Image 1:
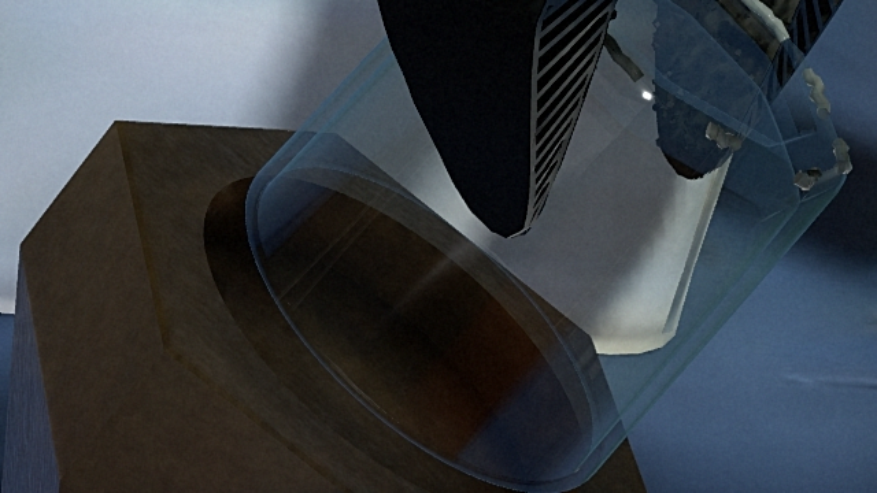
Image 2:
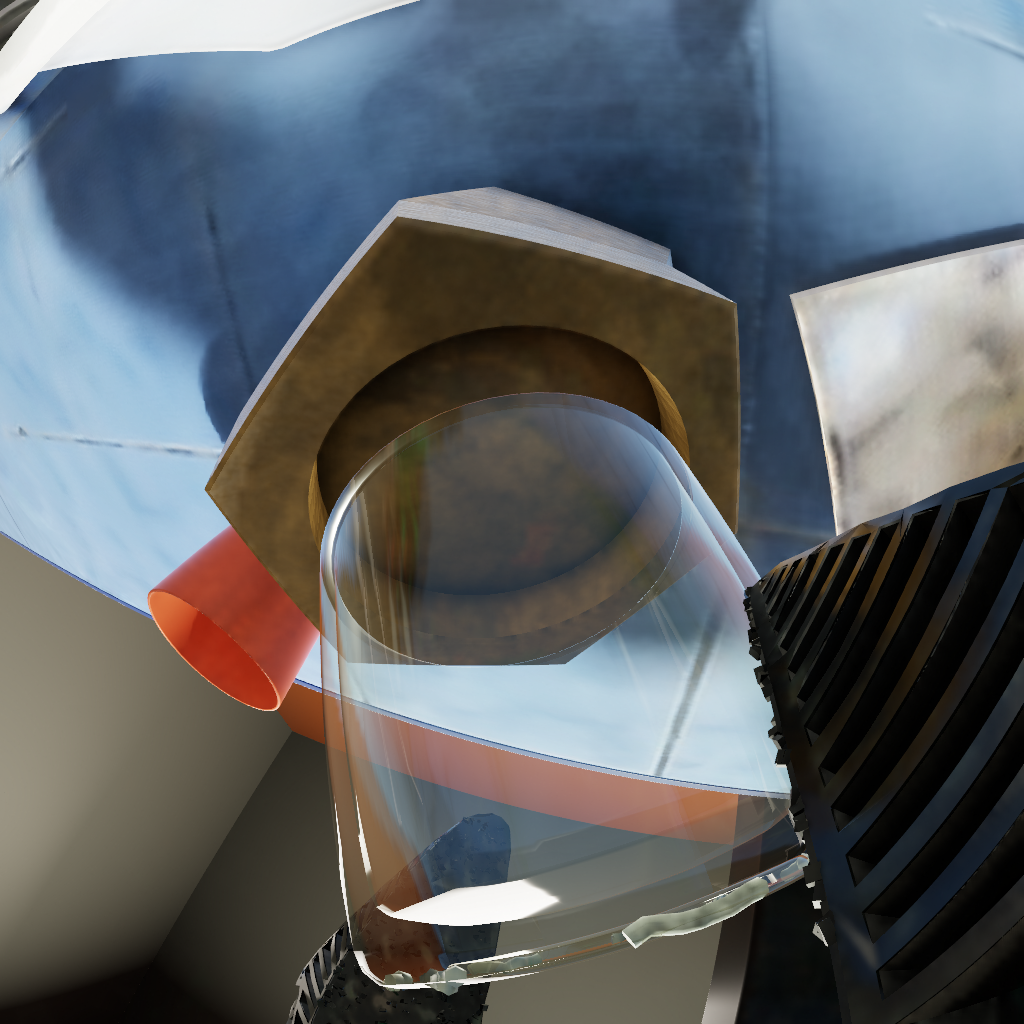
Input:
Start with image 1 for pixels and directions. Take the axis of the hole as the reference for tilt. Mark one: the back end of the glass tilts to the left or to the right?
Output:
right
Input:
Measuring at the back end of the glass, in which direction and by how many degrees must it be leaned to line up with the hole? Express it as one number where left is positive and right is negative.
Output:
+1.7°
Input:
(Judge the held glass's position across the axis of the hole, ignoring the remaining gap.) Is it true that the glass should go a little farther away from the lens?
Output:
Yes
